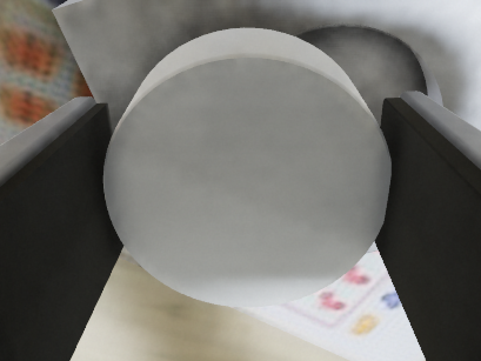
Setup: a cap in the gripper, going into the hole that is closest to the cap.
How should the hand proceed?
Move the cap 19.4 mm to the right and 8.0 mm further from the camera. Then guide it straight in.
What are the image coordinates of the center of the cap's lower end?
(248, 156)
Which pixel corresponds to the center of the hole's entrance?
(331, 141)
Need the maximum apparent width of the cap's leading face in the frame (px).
245 px
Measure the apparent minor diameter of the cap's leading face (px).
225 px
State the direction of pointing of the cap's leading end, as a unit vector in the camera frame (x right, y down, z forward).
[-0.02, -0.55, 0.83]
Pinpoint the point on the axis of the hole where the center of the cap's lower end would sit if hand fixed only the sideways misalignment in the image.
(341, 170)
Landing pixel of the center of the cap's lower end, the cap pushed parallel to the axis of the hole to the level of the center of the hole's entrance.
(247, 128)
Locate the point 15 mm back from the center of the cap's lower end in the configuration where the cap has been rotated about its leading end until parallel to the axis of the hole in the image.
(248, 192)
